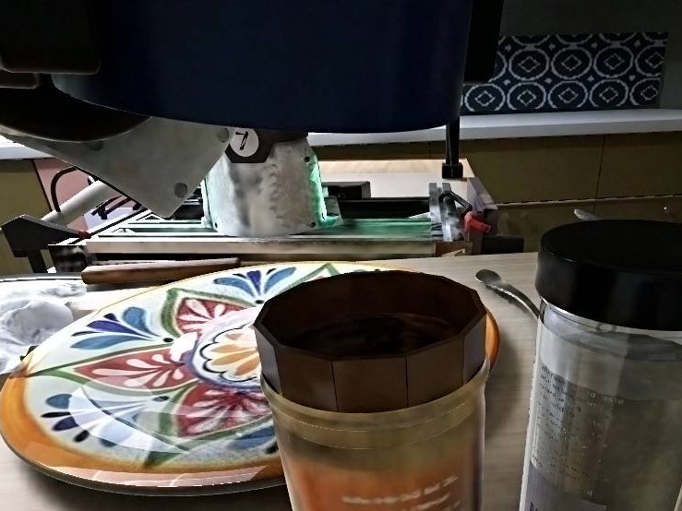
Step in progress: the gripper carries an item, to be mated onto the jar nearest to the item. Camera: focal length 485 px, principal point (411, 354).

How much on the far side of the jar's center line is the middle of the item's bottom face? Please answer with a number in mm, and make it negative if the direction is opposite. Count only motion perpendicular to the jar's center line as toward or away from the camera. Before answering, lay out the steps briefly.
Lower end at (275, 93), jar at (371, 306)
Gap along the axis ≈ 36.5 mm
Pushed straight on, it lands at (310, 335)
Its miss has a component of 22.8 px closer to the camera
Scale that way ≈ 2.21 px/mm
Offset = 22.8 / 2.21 = 10.3 mm
Final answer: -10.3
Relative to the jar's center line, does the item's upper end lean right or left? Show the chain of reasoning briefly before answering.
Lower end at (275, 93)
10 mm back along its center line: (271, 2)
If it were straight, that would be at (262, 3)
The difference has a component of 9.4 px right
At about 8.22 px/mm, that's 9.4 / 8.22 = 1.1 mm
Its upper end leans asin(1.1 / 10) = 6° that way, so its lower end points left
Final answer: Right
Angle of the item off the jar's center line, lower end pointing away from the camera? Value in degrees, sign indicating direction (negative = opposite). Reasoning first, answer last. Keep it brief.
If it were straight, the item would be seen about 91° from end-on
It's seen about 83° from end-on
Its upper end leans 91 - 83 = 8° closer to the camera, so its lower end points farther from the camera
Final answer: 8
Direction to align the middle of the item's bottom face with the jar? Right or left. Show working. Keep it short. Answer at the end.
Lower end at (275, 93), jar at (371, 306)
Gap along the axis ≈ 36.5 mm
Pushed straight on, it lands at (310, 335)
Its miss has a component of 63.2 px left
Scale that way ≈ 5.55 px/mm
Offset = 63.2 / 5.55 = 11.4 mm
Final answer: Right
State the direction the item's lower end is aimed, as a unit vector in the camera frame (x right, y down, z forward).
[-0.10, 0.82, 0.56]
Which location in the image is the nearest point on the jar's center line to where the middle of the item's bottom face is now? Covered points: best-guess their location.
(355, 91)
